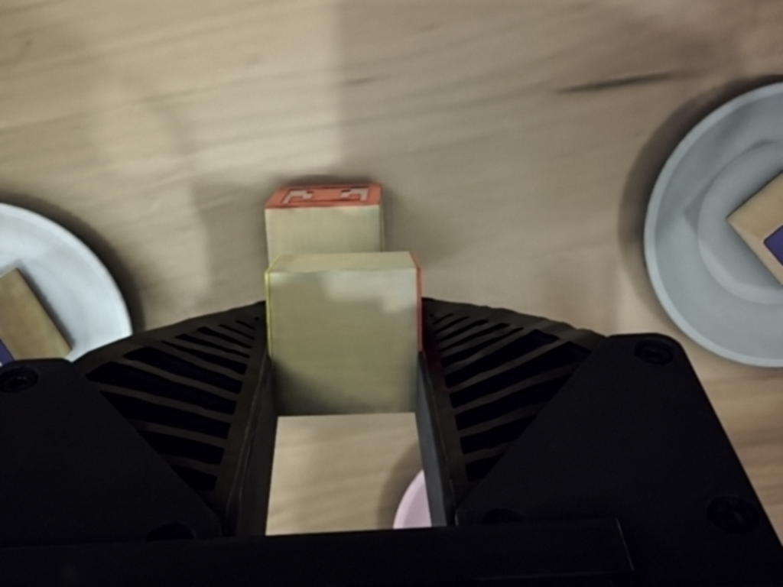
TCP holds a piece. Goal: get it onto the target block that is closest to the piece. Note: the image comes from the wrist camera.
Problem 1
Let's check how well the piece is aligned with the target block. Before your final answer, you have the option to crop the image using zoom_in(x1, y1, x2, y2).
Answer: zoom_in(200, 130, 470, 400)
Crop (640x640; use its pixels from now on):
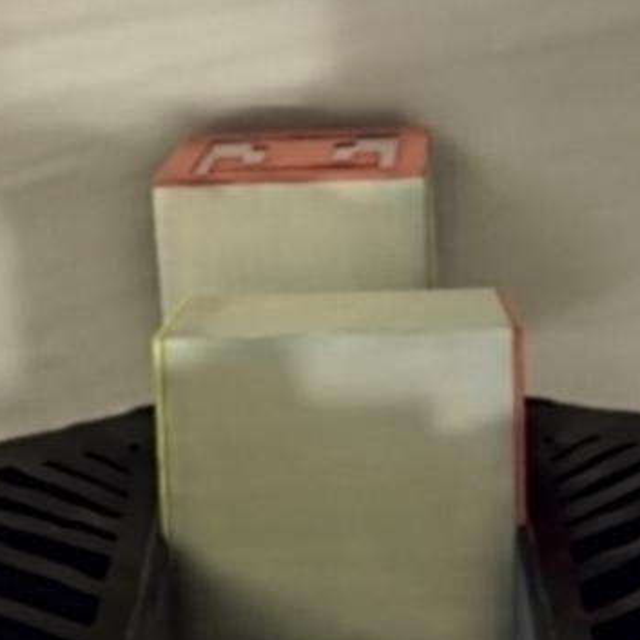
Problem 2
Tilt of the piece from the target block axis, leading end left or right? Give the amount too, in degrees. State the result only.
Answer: Left, 1 degree
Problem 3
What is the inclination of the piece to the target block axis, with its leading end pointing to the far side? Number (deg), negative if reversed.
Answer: 7
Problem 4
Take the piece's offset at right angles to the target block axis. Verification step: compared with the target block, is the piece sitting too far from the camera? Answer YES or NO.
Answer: YES
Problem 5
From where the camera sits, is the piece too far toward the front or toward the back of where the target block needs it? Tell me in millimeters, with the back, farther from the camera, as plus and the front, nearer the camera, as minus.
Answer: +3.2 mm
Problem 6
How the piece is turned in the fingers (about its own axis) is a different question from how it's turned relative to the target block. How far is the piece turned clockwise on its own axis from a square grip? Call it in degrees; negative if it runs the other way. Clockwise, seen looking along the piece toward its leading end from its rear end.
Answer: 1
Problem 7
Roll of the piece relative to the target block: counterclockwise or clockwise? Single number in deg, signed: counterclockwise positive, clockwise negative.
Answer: -1
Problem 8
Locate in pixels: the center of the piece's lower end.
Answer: x=349, y=442
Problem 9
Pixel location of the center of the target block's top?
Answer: x=296, y=313
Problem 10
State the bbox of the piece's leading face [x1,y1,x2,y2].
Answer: [184, 287, 509, 594]
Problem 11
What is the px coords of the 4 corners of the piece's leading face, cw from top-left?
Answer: x=184, y=296, x=503, y=287, x=509, y=585, x=197, y=594
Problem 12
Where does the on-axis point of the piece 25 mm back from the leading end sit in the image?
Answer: x=344, y=497
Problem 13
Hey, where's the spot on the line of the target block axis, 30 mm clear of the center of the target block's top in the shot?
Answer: x=269, y=390
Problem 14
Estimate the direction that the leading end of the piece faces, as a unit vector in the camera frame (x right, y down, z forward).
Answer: [-0.03, -0.16, 0.99]
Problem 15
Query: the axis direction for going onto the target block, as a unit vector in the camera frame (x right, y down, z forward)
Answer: [0.01, -0.28, 0.96]
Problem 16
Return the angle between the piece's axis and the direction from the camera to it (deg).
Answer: 11 degrees
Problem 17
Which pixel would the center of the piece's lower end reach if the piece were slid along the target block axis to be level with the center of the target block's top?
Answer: x=365, y=361
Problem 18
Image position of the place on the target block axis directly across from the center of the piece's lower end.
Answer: x=270, y=388
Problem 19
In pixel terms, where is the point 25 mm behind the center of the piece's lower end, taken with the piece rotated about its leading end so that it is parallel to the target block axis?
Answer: x=331, y=531
